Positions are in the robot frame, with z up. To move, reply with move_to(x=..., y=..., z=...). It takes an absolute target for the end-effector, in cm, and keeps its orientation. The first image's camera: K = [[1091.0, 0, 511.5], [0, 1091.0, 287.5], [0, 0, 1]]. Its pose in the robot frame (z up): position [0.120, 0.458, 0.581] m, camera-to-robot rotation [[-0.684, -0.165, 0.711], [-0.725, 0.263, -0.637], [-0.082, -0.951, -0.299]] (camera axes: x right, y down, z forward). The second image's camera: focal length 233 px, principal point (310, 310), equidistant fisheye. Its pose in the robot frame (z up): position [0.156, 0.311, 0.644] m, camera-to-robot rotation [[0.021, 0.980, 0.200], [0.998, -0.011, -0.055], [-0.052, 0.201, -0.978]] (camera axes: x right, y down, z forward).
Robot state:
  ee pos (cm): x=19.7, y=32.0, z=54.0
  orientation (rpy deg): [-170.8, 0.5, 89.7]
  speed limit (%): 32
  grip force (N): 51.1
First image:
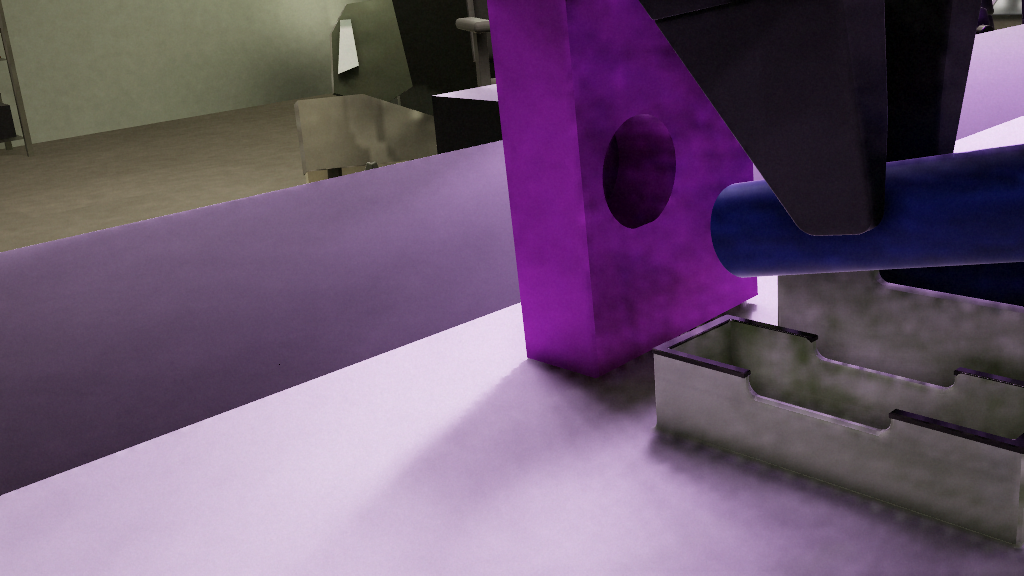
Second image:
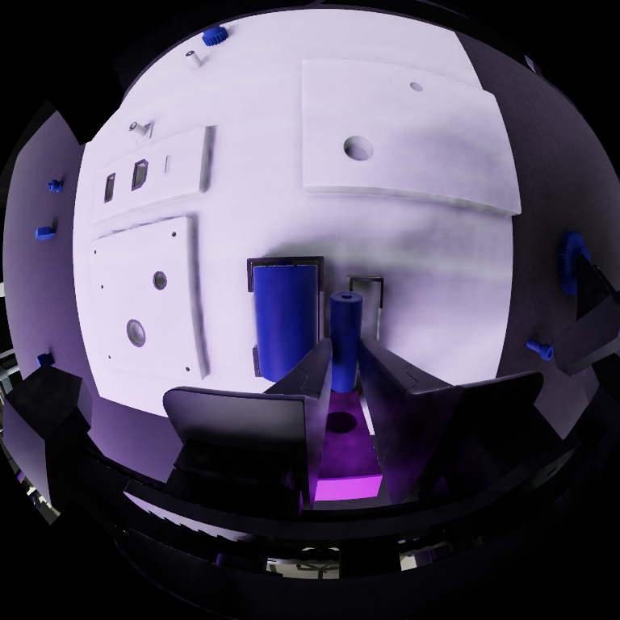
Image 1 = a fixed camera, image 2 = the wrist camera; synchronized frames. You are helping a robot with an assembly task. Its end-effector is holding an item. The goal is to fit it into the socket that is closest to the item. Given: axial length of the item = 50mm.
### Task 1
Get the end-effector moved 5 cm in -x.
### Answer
move_to(x=14.7, y=32.0, z=54.0)
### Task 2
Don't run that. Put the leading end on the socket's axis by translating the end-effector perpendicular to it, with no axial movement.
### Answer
move_to(x=19.7, y=31.9, z=54.7)
